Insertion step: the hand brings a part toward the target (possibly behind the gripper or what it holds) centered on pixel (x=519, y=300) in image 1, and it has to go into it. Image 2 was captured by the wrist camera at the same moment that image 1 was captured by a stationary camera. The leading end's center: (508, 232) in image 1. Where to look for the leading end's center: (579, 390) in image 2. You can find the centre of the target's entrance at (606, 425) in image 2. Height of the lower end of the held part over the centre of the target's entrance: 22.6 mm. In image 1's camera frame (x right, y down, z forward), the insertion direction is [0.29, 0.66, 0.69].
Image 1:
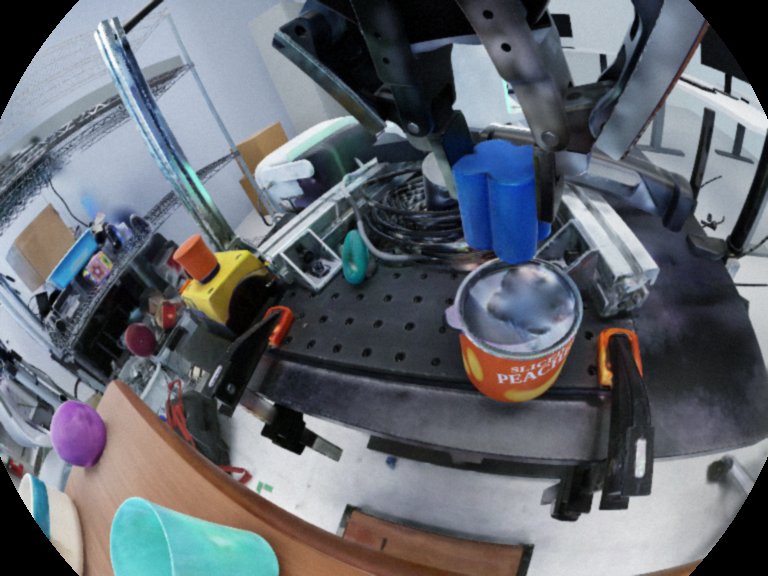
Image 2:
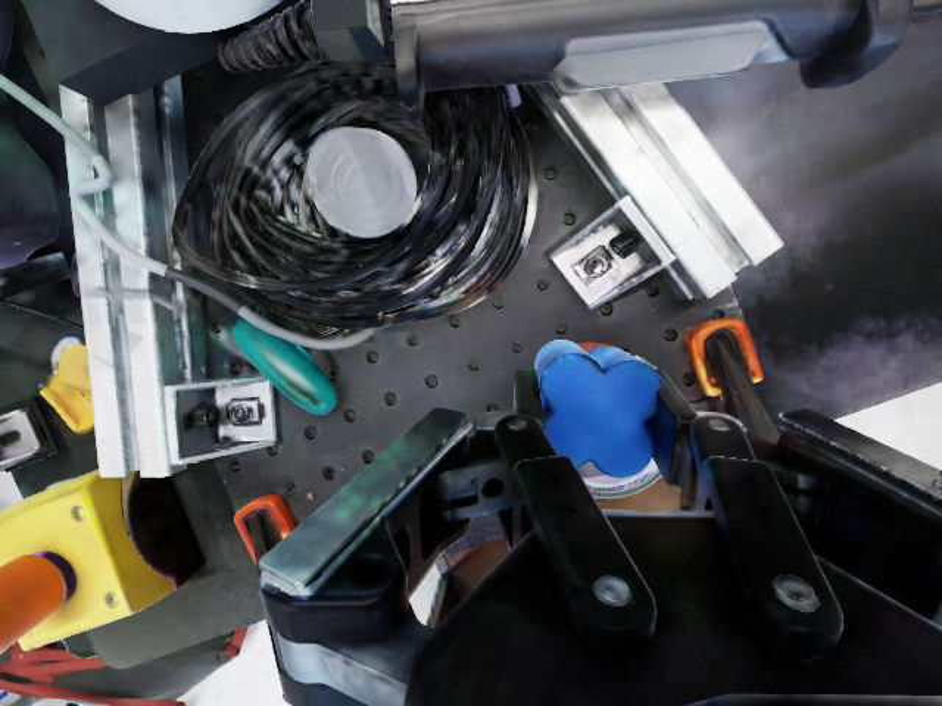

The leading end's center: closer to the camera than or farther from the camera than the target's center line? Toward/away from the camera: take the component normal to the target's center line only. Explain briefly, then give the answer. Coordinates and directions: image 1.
Image 1: leading end at (508, 232), target at (519, 300)
Image 2: leading end at (579, 390), target at (606, 425)
Let g be the gap along the axis, d the offset away from image 1's camera, and s the offset to the right in image 1
s ≈ -6.6 mm
In image 1 it looks 31.9 mm out along the axis: 0.64 g + 0.77 d + 0.03 s = 31.9
In image 2 it looks -16.3 mm out along the axis: 0.29 g - 0.92 d + 0.28 s = -16.3
Solving: g = 22.7 mm, d = 22.9 mm
=> Farther
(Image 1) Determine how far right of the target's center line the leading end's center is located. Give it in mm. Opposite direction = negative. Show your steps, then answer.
Leading end at (508, 232), target at (519, 300)
Gap along the axis ≈ 22.6 mm
Pushed straight in, it lands at (508, 266)
Its miss has a component of 12.6 px left
Scale that way ≈ 1.9 px/mm
Offset = 12.6 / 1.9 = 6.6 mm
=> -6.6
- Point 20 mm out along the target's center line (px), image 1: (521, 270)
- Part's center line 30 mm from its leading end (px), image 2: (592, 408)
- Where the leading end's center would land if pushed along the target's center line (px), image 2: (572, 381)
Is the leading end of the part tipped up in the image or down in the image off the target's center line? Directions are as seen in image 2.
Up
